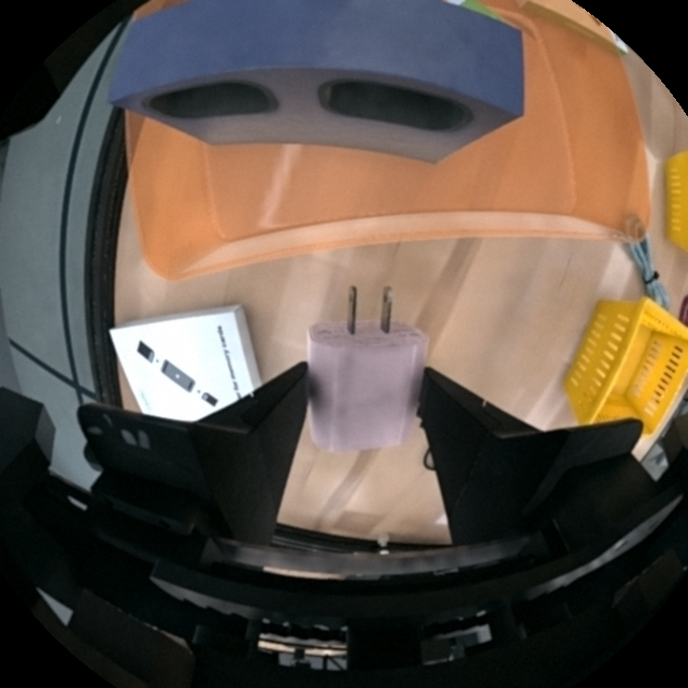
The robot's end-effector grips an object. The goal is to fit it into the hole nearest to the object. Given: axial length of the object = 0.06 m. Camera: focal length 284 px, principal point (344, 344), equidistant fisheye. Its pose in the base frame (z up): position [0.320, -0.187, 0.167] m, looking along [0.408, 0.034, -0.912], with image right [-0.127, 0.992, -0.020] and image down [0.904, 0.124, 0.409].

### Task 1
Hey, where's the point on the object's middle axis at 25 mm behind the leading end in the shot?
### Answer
(366, 353)

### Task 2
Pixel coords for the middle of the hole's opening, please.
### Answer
(394, 107)

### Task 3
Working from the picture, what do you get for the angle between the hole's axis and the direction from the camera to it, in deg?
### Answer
65.4

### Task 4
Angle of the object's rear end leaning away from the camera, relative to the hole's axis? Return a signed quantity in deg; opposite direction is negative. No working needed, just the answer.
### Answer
-3.2

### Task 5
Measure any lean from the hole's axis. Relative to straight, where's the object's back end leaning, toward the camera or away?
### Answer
It's leaning toward the camera.

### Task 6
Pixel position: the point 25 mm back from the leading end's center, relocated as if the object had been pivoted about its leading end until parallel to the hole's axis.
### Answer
(360, 350)

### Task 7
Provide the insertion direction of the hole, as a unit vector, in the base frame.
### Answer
[-1.00, 0.00, 0.00]

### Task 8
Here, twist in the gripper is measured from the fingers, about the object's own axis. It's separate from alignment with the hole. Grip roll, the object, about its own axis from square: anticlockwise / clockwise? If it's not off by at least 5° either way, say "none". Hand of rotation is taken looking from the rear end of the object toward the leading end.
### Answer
Clockwise

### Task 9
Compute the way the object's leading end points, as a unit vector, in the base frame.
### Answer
[-0.99, -0.09, -0.07]

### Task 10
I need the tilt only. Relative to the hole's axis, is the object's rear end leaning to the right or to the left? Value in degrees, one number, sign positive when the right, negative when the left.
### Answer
5.7

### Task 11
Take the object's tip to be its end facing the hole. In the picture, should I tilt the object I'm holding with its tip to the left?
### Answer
No

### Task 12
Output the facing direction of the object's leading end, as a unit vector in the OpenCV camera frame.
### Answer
[0.04, -0.94, -0.35]

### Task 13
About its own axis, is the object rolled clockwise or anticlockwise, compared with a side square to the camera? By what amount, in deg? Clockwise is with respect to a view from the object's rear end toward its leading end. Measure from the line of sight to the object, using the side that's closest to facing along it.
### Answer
17.5° clockwise

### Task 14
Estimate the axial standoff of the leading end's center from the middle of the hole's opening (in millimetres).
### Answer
64.1

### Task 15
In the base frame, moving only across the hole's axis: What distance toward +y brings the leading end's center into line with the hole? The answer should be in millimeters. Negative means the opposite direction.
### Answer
-0.8

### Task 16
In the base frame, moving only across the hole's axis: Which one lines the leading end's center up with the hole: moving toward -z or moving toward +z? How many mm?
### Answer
0.2 mm +z

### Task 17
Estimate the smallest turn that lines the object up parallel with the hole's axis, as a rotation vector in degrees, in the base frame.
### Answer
[0, 4, -5]

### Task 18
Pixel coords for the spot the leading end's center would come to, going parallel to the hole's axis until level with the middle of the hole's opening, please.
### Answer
(396, 108)
